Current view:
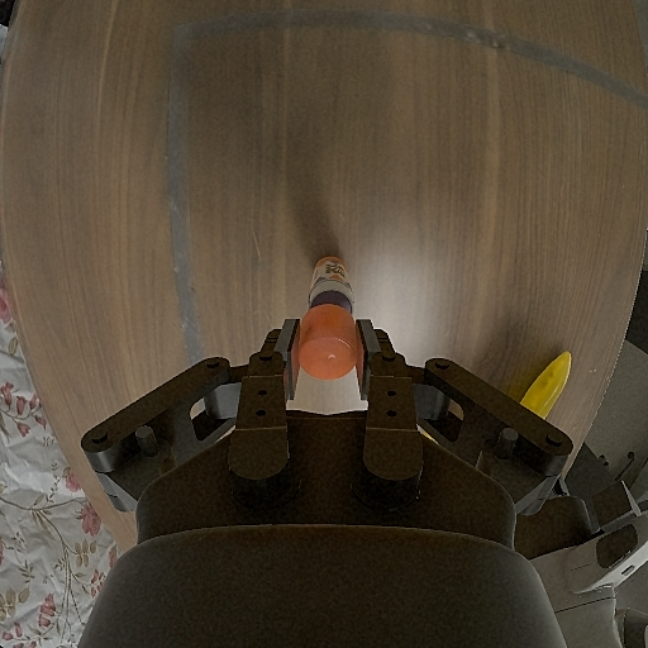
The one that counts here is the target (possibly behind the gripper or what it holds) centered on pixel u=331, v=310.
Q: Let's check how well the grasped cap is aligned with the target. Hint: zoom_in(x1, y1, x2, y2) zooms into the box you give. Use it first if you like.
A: zoom_in(260, 240, 390, 370)
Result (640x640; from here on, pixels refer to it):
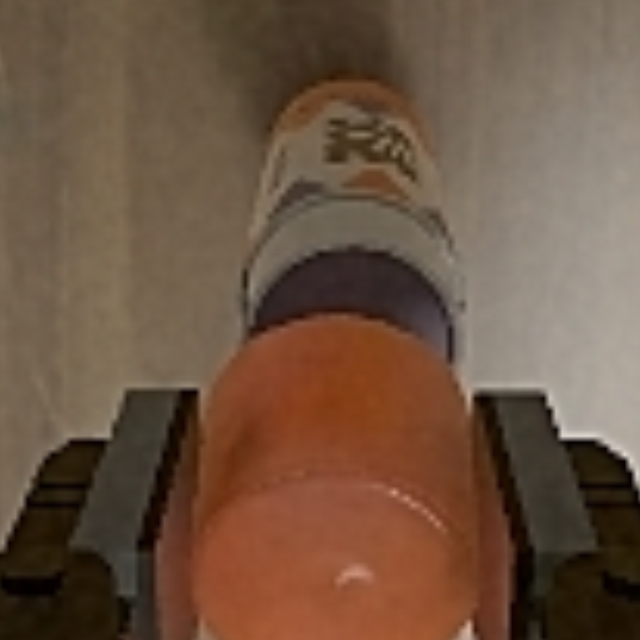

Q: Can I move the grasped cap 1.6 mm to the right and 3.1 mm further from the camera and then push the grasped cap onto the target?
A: No. That move goes the wrong way. Tilt the grasped cap's back end 12 degrees nearer to the camera, pivoting on its leading end. Shift the grasped cap 1.6 mm to the right and 3.1 mm nearer to the camera. Then push it straight on.

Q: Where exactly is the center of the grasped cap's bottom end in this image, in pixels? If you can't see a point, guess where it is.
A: (337, 431)

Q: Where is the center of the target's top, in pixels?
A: (352, 348)

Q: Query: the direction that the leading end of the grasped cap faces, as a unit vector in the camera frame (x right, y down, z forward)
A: [0.02, -0.55, 0.83]

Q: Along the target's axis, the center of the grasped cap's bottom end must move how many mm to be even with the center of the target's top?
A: 16.5 mm

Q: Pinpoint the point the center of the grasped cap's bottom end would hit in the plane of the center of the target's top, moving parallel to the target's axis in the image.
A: (337, 375)
